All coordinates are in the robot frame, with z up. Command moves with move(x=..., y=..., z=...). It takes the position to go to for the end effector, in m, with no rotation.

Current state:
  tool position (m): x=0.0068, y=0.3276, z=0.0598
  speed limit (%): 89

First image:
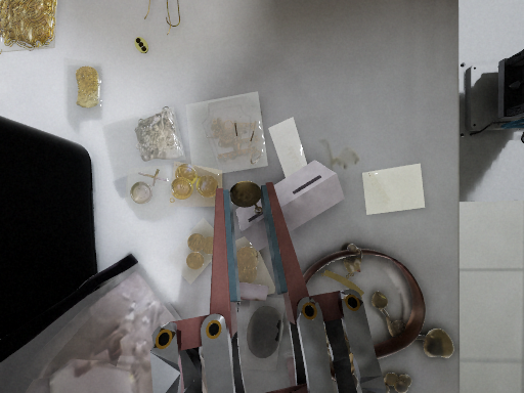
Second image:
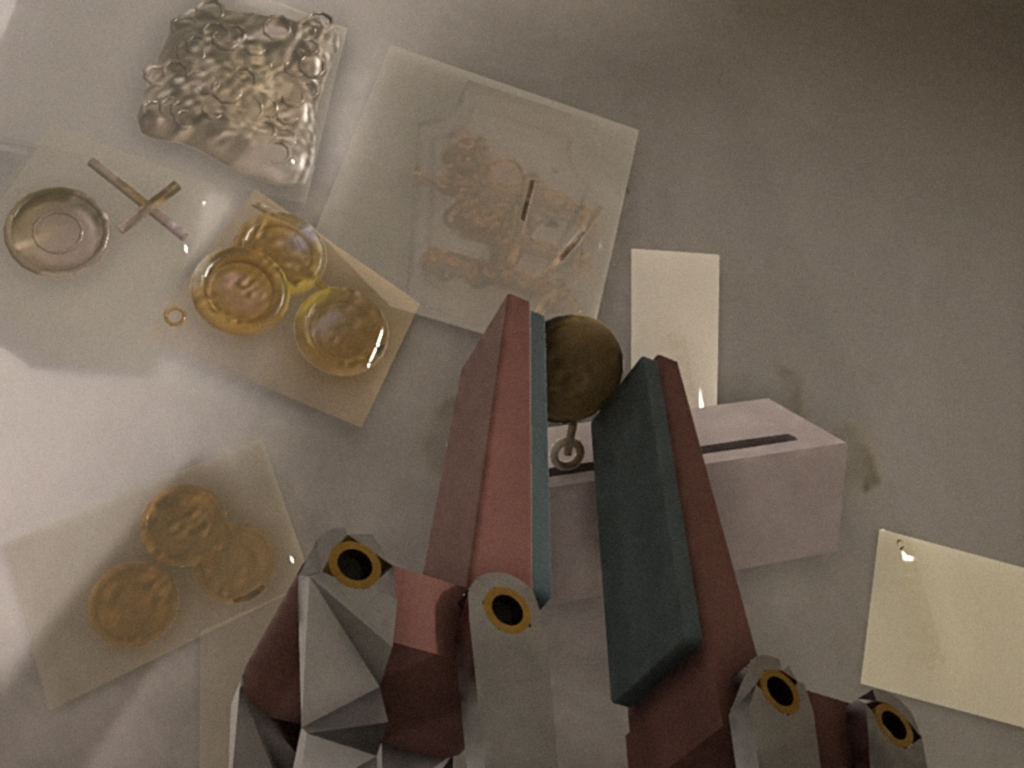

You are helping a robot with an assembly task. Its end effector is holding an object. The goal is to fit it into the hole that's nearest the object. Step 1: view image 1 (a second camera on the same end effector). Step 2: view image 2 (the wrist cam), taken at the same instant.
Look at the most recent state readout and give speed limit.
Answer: 89%
